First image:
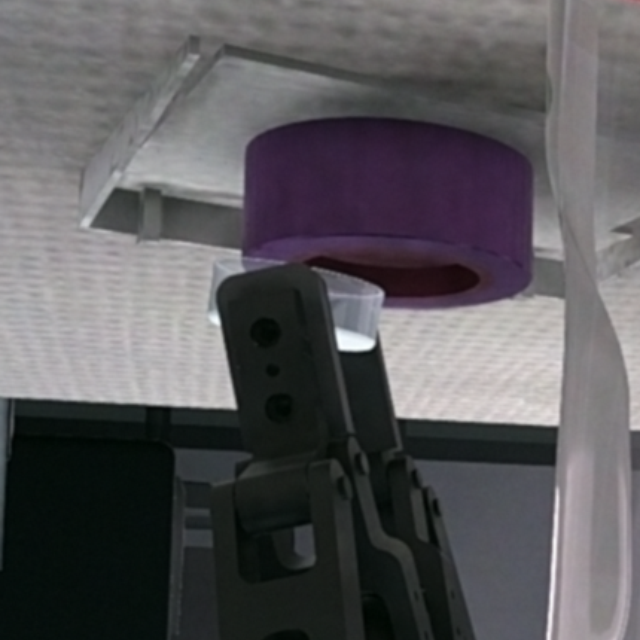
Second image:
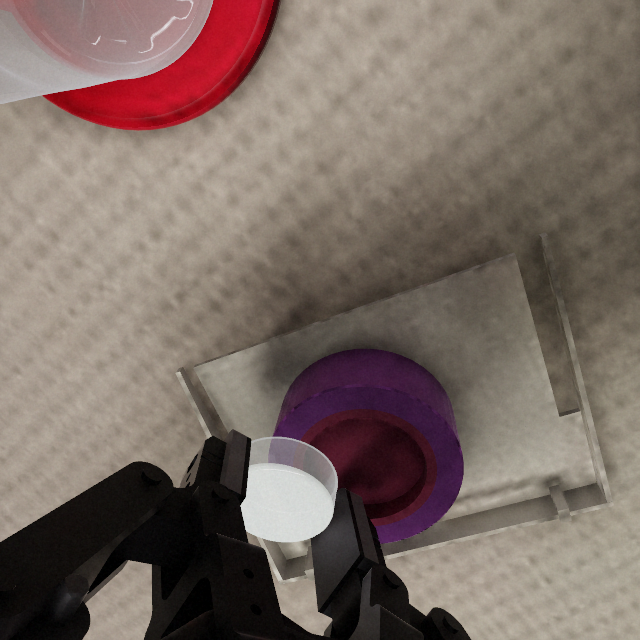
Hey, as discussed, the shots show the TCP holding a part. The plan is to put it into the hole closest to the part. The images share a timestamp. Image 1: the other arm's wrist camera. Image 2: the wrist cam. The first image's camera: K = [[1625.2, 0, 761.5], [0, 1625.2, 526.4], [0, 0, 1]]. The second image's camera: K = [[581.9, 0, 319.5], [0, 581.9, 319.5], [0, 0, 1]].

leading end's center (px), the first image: x=300, y=278
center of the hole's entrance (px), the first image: x=389, y=275
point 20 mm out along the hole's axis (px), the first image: x=387, y=357
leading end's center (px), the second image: x=283, y=476
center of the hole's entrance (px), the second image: x=364, y=470
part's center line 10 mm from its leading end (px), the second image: x=278, y=500
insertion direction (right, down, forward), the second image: [0.10, -0.39, 0.91]
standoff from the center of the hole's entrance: 6.6 mm
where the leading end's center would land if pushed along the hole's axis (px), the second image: x=286, y=464
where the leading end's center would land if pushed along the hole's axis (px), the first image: x=301, y=249

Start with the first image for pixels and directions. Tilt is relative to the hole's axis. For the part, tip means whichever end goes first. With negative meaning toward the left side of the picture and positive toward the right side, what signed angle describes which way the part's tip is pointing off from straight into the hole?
+7°

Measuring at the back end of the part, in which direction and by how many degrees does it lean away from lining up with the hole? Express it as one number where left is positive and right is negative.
+7°

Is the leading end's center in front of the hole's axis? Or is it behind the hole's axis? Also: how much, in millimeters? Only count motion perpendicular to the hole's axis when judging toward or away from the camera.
in front, 18.6 mm

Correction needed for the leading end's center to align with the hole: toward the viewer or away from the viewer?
away

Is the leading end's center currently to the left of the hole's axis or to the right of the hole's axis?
left

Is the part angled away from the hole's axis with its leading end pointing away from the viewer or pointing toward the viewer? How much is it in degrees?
toward, 6°

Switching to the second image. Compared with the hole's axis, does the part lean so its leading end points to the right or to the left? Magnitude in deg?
0°
